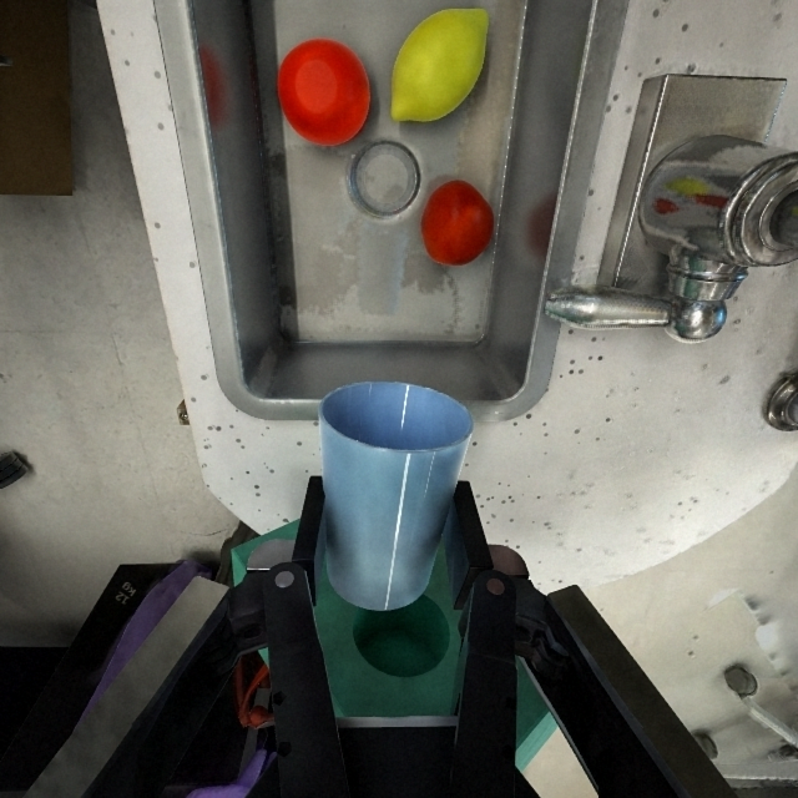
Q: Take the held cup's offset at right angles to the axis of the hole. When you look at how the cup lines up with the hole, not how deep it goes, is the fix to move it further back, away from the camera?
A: Yes

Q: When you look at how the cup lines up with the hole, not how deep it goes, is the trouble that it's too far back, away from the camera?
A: No

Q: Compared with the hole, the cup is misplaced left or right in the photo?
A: Left

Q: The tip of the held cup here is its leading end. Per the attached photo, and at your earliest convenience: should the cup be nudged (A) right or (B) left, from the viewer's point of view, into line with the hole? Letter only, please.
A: A

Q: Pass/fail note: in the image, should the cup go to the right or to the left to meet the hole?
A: To the right

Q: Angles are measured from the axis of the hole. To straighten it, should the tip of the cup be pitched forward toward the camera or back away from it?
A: The tip should be pitched back away from the camera.
